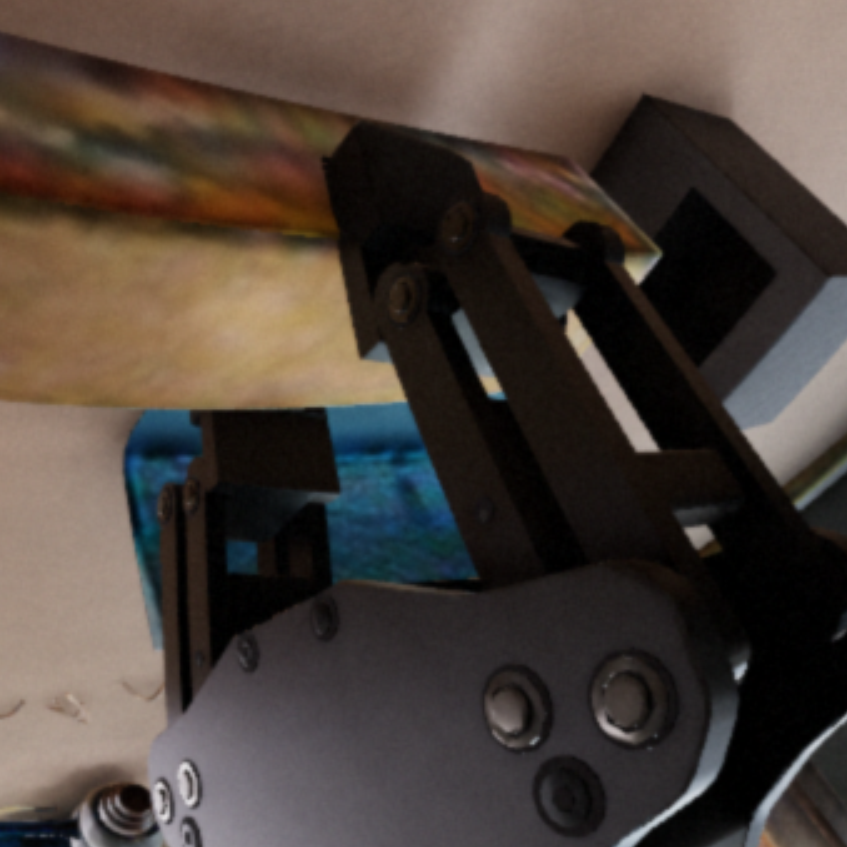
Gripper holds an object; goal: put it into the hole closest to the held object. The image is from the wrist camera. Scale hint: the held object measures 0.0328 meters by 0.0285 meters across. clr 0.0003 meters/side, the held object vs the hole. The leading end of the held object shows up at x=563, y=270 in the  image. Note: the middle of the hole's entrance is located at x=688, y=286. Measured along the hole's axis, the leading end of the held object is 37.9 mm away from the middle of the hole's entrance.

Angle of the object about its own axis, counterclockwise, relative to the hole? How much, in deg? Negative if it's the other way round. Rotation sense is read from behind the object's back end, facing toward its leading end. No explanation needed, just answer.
1.2

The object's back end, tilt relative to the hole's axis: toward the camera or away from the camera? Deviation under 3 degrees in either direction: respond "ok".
Toward

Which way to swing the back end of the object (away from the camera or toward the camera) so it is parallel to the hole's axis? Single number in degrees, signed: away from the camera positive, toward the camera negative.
4.7

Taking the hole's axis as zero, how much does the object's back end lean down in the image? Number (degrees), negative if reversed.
1.4

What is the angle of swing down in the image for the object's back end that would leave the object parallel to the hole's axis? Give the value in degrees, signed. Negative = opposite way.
-1.4

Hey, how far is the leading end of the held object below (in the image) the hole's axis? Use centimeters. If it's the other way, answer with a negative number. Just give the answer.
-0.24

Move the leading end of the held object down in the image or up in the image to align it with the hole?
Down

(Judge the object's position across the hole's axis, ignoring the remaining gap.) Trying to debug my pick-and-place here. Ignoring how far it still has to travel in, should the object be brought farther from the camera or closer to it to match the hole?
Closer

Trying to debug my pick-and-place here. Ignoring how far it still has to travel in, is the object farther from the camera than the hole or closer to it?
Farther

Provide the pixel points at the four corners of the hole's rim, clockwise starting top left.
x=692, y=185, x=778, y=272, x=680, y=387, x=609, y=296

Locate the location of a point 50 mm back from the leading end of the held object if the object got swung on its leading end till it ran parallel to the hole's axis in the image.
x=330, y=250

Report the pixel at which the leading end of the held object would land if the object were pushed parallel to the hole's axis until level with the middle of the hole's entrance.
x=681, y=275

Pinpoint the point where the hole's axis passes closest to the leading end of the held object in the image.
x=570, y=283
